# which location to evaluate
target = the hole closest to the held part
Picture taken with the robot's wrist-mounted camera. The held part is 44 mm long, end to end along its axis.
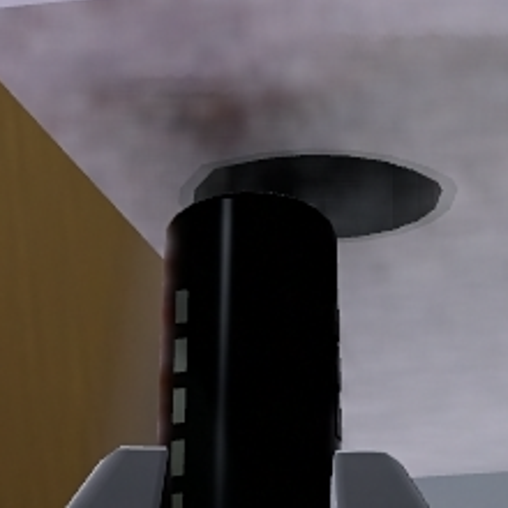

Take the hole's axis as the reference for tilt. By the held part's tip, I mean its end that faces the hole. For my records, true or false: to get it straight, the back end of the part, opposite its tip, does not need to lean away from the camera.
False

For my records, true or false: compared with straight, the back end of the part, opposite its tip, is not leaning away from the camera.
True

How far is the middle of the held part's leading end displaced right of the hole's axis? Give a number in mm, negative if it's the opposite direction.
-4

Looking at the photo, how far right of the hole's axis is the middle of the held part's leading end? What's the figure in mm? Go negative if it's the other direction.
-4

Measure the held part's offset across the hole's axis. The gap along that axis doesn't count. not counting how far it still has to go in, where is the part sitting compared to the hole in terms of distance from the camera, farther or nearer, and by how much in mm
nearer, 2 mm

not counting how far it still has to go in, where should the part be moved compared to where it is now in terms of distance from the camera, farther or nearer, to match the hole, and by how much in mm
farther, 2 mm
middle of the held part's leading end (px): (250, 212)
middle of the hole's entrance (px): (314, 199)
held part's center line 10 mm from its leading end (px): (249, 366)
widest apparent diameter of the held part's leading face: 166 px
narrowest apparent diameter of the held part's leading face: 83 px
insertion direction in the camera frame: [-0.01, -0.88, 0.48]
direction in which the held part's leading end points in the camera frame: [-0.02, -0.77, 0.63]
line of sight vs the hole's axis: 70°
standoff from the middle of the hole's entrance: 1 mm
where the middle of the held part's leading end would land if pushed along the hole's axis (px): (250, 190)
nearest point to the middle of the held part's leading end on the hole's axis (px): (314, 221)
